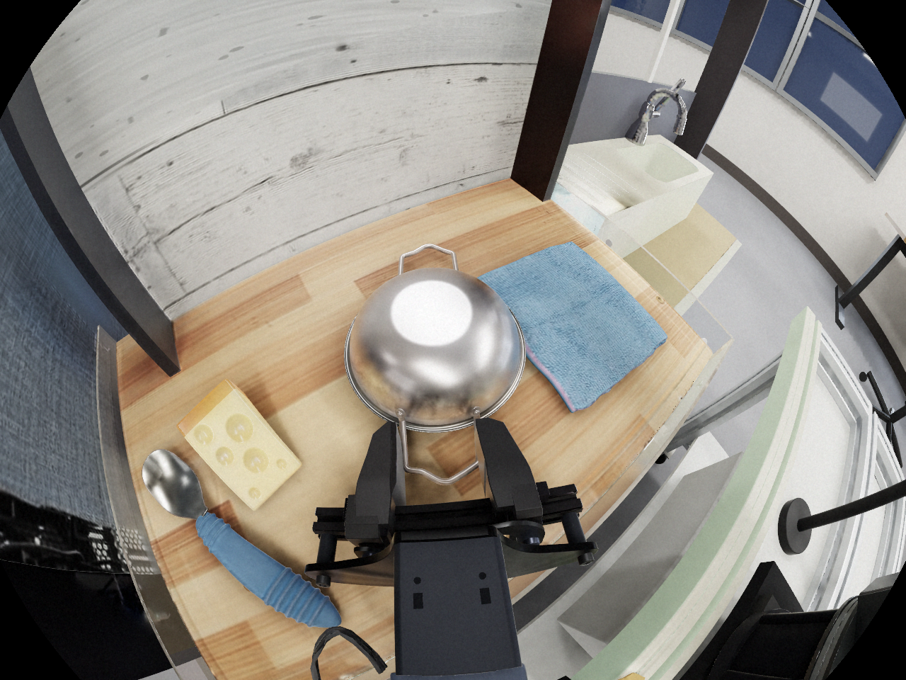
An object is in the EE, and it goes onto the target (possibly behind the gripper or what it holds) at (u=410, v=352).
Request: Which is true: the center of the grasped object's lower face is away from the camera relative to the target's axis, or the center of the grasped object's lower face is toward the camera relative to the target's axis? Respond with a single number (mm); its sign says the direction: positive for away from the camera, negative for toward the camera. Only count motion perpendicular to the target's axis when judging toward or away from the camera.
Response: -2.5

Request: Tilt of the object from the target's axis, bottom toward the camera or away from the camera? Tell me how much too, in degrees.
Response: Toward, 0.3°

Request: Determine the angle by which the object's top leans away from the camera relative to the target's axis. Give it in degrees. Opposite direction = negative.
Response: 0.3
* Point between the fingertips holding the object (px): (440, 436)
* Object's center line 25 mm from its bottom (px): (436, 315)
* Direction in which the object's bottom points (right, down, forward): [0.00, 0.54, 0.84]
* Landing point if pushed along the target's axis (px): (437, 357)
